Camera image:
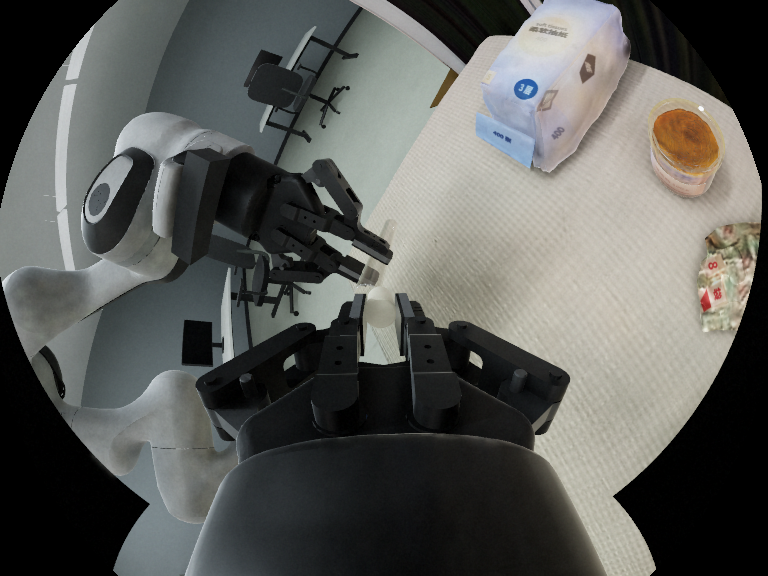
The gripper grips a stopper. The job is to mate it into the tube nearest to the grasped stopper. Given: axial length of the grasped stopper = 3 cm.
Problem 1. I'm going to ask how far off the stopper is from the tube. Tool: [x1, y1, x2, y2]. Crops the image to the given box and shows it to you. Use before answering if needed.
[320, 240, 440, 360]
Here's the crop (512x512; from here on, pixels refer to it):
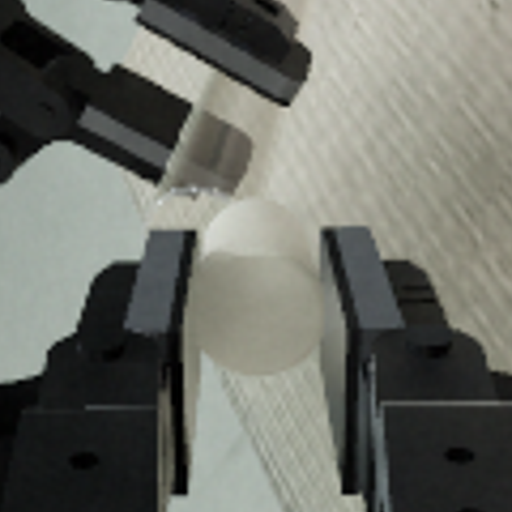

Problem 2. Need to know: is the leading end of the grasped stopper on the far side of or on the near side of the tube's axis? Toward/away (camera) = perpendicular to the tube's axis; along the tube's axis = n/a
Near side

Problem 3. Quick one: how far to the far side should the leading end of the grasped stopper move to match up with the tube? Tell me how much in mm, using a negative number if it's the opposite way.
11.0

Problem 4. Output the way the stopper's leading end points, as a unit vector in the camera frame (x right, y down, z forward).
[-0.03, -0.30, 0.95]

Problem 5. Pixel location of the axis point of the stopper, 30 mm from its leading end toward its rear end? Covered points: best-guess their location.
[257, 316]

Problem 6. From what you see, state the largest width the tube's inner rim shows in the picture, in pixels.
99 px

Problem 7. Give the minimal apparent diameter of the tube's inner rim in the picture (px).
84 px

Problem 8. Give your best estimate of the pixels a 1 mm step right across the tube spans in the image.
5.7

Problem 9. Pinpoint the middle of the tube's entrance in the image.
[197, 238]

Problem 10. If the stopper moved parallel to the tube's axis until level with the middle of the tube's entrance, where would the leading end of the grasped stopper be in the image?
[265, 203]

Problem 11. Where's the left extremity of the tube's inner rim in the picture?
[149, 224]

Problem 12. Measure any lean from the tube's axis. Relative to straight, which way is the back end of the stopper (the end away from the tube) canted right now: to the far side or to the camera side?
Camera side

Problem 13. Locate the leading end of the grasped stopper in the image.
[255, 244]

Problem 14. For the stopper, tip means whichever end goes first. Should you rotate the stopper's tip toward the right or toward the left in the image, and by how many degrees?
Toward the right, 5°

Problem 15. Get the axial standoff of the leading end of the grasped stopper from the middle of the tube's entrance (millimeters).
13.7 mm
